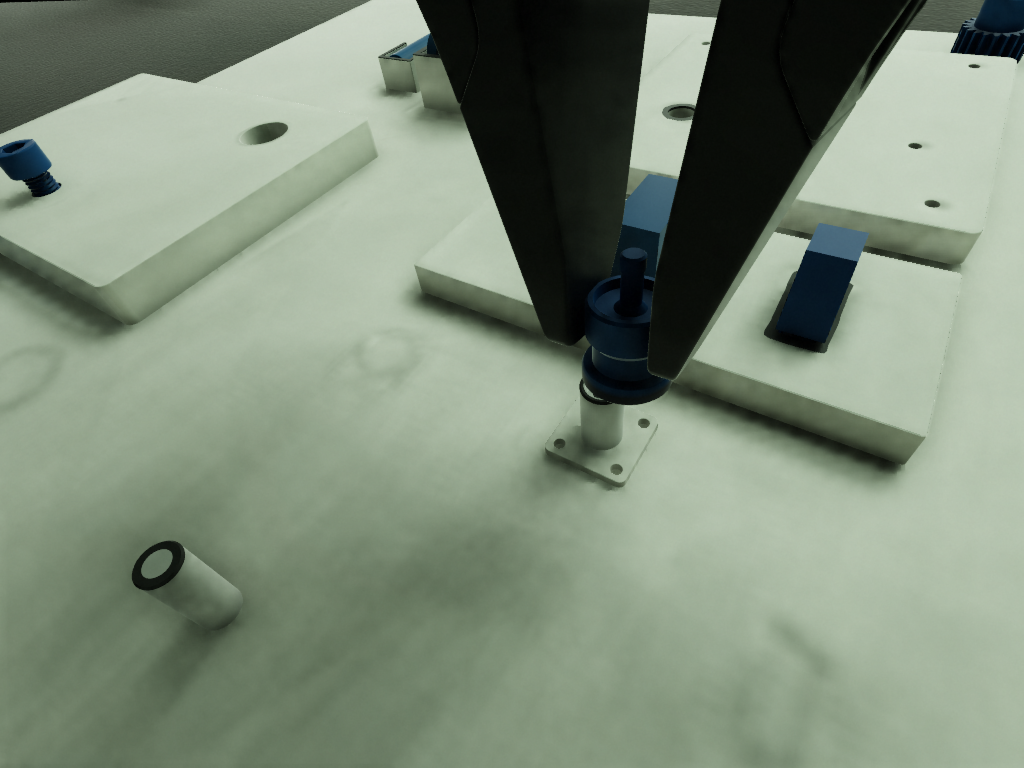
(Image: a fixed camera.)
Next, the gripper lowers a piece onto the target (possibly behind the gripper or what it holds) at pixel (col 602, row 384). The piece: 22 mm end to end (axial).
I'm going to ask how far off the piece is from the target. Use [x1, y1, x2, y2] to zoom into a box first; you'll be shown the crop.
[440, 200, 800, 560]
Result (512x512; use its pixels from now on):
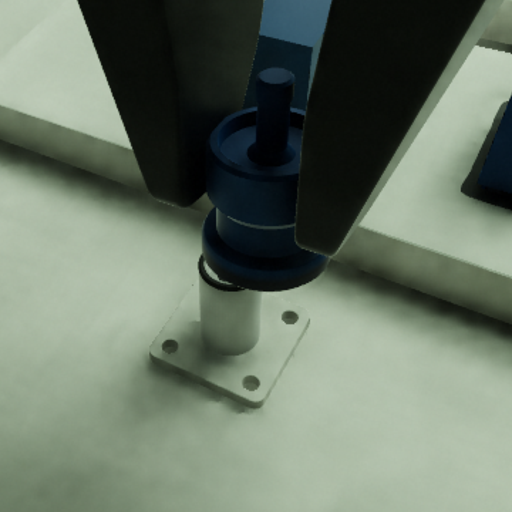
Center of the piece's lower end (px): (265, 249)
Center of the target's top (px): (231, 263)
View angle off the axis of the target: 41°
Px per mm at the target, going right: 8.0
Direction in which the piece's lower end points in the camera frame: [0.10, 0.73, 0.67]
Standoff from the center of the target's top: 8.6 mm
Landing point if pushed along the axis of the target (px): (262, 296)
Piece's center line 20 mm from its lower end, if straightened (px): (275, 108)
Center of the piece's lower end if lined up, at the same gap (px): (232, 215)

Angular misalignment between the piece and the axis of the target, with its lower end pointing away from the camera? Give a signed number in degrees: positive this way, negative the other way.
-6

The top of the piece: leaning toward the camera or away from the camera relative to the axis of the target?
Away

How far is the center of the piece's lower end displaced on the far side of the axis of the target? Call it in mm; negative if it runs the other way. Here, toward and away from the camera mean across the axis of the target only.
-5.2

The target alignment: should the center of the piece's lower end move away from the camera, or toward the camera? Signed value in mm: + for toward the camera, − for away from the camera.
-5.2
